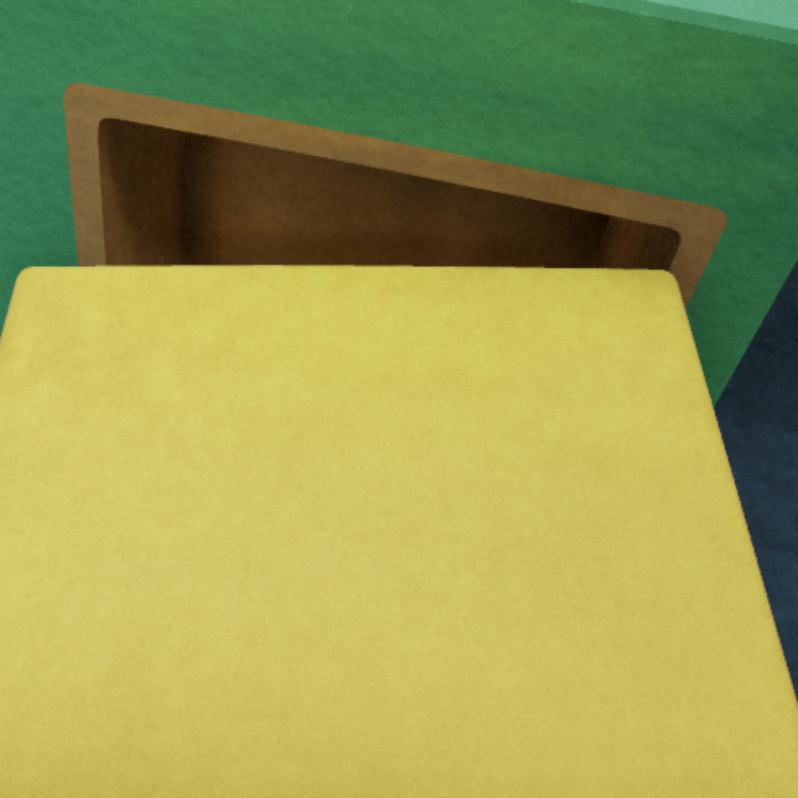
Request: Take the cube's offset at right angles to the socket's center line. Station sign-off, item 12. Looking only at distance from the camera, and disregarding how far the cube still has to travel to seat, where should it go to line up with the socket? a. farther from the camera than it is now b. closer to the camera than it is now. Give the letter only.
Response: a
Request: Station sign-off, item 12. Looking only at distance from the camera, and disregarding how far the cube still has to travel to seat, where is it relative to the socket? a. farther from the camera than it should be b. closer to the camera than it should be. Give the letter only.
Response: b
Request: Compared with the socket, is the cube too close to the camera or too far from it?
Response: Too close
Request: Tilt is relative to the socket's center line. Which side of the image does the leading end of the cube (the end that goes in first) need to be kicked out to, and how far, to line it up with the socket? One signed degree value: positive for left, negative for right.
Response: -11°
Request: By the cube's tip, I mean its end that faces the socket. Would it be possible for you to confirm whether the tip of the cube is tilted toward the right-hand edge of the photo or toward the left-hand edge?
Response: It is tilted toward the left-hand edge.
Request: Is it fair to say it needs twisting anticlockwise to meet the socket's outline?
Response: No
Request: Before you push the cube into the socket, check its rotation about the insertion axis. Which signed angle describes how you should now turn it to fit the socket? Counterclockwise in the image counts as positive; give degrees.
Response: -6°
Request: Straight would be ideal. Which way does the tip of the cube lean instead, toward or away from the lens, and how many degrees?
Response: Toward the lens, 4°
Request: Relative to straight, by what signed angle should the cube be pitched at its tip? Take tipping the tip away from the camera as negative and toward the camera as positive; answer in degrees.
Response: -4°
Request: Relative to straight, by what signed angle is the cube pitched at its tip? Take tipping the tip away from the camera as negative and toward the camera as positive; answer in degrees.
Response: +4°
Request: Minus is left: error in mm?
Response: 1.1 mm
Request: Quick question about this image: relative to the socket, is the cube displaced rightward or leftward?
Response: It's displaced rightward.
